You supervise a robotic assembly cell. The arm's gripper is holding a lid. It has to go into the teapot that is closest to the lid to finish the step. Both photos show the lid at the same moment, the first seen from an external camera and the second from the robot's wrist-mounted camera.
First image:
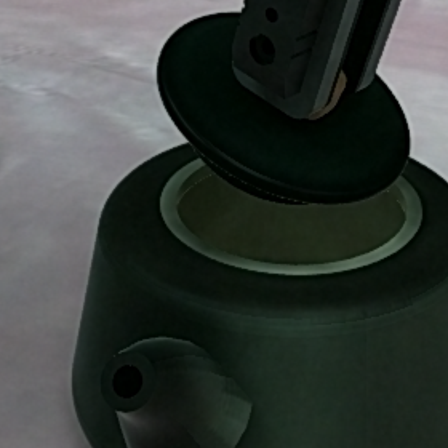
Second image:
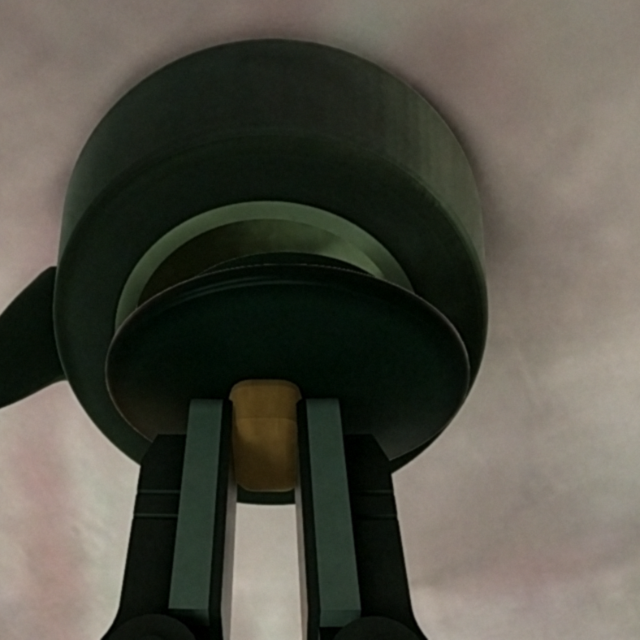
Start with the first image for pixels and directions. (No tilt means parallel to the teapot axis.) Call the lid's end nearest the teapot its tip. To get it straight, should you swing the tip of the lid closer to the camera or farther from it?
closer
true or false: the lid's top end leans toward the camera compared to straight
true
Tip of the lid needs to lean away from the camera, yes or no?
No
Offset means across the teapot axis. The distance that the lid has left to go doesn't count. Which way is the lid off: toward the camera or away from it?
Away from the camera, 9 mm.
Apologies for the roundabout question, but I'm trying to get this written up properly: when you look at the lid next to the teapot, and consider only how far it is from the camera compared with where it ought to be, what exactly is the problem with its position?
It's too far from the camera
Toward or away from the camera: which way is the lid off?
Away from the camera
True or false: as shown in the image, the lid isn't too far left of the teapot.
False
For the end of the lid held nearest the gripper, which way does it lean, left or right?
right
